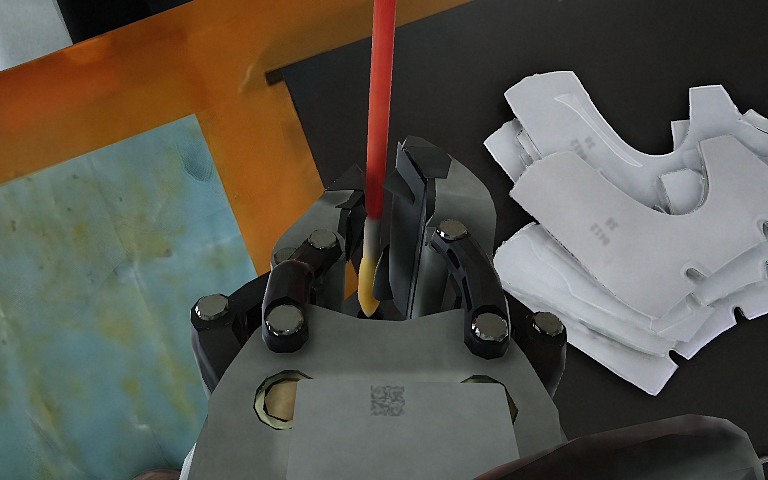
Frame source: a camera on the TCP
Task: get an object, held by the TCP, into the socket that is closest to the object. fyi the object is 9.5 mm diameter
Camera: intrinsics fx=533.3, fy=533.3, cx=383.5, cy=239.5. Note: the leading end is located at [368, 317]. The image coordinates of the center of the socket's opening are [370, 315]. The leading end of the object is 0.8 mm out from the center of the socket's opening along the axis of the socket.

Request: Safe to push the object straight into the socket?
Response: Not yet. Tilt the object's rear end 12° to the left and 7° nearer to the camera, pivoting on its leading end. Shift the object 1.0 mm to the right and 1.4 mm further from the camera. Then guide it straight in.
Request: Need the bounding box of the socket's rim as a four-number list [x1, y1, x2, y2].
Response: [357, 305, 384, 326]
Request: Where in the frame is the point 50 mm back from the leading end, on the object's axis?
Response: [374, 213]
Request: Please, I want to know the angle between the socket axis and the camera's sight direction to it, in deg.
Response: 40°
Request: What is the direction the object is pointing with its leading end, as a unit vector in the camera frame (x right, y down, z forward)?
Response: [-0.06, 0.83, 0.55]
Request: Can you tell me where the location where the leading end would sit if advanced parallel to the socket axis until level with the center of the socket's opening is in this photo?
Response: [368, 318]
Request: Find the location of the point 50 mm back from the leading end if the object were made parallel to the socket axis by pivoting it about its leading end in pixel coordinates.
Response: [347, 226]
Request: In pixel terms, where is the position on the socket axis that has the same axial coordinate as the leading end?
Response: [370, 314]
